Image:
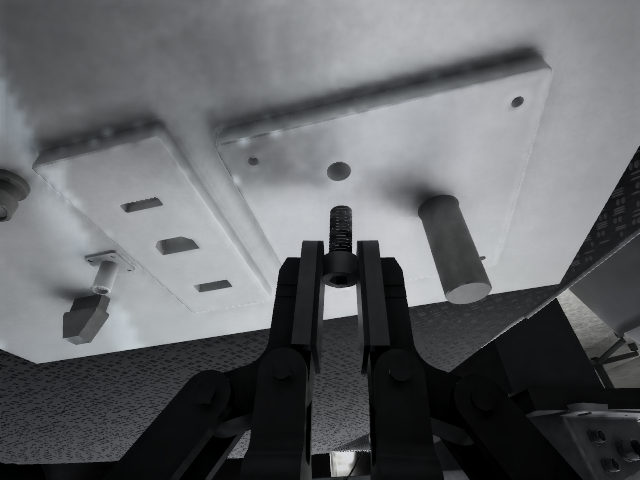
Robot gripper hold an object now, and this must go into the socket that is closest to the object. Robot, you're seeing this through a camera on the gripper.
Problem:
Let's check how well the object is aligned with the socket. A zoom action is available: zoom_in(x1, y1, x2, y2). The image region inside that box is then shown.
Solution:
zoom_in(270, 100, 430, 260)
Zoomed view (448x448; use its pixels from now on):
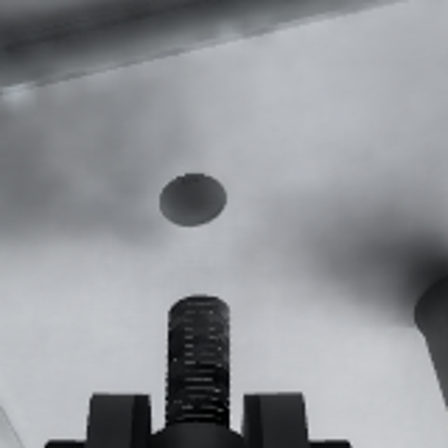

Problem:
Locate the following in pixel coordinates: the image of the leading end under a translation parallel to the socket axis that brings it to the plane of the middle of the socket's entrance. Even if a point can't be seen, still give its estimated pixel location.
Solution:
(191, 249)

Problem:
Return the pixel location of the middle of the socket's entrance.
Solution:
(192, 201)

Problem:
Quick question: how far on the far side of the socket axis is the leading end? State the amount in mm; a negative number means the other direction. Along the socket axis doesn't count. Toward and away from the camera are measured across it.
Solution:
8.7

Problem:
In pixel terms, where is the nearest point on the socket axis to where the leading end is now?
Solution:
(200, 265)

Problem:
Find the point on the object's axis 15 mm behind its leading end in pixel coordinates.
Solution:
(197, 409)

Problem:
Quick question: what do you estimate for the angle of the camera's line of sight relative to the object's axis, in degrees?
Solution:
54

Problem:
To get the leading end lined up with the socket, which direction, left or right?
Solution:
right

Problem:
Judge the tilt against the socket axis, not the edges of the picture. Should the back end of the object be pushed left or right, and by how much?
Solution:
Right, 7°

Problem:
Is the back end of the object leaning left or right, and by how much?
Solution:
Left, 7°

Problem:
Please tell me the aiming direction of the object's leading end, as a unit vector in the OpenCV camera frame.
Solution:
[0.04, -0.85, 0.52]

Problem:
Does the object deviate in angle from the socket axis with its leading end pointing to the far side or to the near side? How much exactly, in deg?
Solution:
7° to the near side

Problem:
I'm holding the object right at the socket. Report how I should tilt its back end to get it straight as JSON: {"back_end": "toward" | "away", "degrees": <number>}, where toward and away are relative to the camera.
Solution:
{"back_end": "toward", "degrees": 7}

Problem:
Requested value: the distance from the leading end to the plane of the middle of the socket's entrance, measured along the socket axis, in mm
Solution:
12.2

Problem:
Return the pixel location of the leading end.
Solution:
(199, 312)

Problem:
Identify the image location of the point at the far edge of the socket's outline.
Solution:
(195, 226)

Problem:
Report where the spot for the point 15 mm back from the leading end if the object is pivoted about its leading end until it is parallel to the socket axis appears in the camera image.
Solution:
(210, 400)
